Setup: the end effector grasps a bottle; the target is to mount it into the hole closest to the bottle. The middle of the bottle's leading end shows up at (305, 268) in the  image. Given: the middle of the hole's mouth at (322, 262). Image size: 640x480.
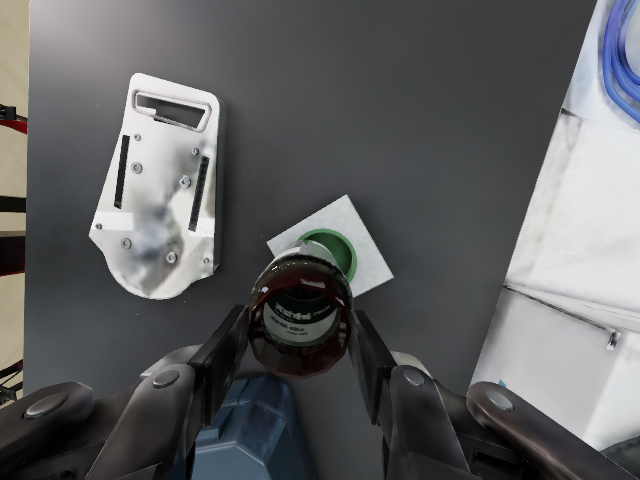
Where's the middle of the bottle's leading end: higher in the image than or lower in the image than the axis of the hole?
Lower
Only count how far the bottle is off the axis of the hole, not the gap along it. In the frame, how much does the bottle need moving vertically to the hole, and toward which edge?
6 mm, toward the top edge
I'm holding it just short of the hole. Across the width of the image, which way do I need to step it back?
To the right.
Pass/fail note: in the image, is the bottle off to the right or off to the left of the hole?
Off to the left
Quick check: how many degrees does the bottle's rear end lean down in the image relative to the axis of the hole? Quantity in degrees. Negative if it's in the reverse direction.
1
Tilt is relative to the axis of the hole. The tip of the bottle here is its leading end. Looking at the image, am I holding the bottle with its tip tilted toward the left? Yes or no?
Yes
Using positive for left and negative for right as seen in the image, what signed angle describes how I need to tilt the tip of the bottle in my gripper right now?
-10°
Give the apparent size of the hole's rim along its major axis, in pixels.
60 px
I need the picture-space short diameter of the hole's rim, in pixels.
58 px
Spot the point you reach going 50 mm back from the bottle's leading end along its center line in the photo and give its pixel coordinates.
(304, 285)
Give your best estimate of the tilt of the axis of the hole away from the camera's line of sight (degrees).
14°
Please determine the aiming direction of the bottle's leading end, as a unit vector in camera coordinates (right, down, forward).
[-0.05, -0.12, 0.99]
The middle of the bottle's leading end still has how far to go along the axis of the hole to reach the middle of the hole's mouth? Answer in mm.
Unclear when looking along the axis: about 0 to 13 mm. A look from the side would help.
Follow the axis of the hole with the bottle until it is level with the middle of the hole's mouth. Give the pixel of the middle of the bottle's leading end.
(306, 267)
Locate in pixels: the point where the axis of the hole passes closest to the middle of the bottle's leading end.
(322, 263)
